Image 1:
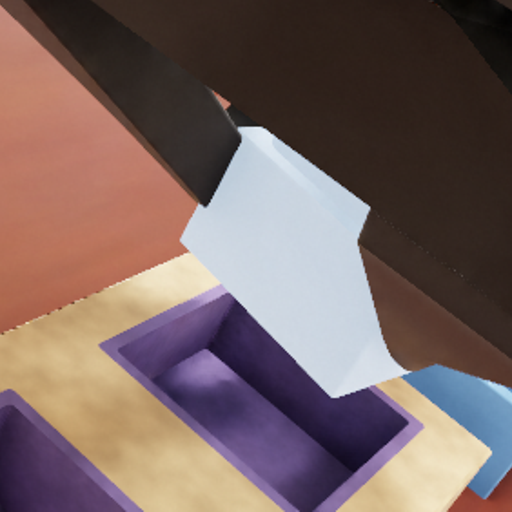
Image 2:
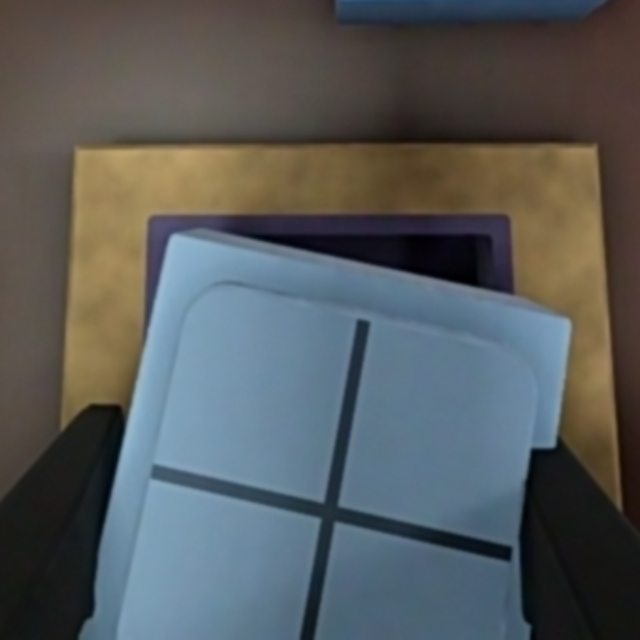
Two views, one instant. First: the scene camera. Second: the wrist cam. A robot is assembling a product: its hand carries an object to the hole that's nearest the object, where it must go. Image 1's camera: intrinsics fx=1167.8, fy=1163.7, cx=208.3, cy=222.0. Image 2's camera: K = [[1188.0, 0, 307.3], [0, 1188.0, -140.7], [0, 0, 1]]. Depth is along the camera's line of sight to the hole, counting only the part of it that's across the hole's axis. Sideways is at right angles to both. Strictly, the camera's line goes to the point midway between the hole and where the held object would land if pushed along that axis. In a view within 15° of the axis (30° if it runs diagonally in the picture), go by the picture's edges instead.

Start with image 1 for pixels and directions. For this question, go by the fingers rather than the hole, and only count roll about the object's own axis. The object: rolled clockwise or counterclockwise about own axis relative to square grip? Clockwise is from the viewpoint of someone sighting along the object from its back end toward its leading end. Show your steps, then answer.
Across its leading end, its midline runs from (252, 229) to (402, 375)
Square in the fingers, that would run from (239, 232) to (413, 369)
So it's rolled about 11° clockwise
So: Clockwise
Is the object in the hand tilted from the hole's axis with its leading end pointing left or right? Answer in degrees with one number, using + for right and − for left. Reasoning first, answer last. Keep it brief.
Leading end at (323, 298)
10 mm back along its center line: (356, 244)
If it were straight, that would be at (357, 244)
The difference has a component of 0.5 px left
At about 7.35 px/mm, that's 0.5 / 7.35 = 0.1 mm
Its back end leans asin(0.1 / 10) = 1° that way, so its leading end points right
So: +1
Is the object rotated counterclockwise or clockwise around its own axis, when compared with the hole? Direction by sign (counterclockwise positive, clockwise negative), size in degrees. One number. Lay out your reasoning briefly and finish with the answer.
Across its leading end, its midline runs from (252, 229) to (402, 375)
Matched to the hole, that would run from (239, 232) to (413, 369)
So it's rolled about 12° clockwise
So: -12
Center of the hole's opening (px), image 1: (270, 387)
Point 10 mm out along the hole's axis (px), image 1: (300, 339)
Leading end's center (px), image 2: (329, 445)
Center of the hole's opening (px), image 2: (330, 410)
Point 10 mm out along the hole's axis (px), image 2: (331, 428)
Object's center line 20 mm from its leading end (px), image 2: (329, 498)
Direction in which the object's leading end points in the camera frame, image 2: [0.02, 0.28, 0.96]
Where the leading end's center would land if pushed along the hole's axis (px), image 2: (328, 412)
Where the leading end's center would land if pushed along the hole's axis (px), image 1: (268, 387)
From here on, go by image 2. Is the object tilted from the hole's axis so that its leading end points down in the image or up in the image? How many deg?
0°
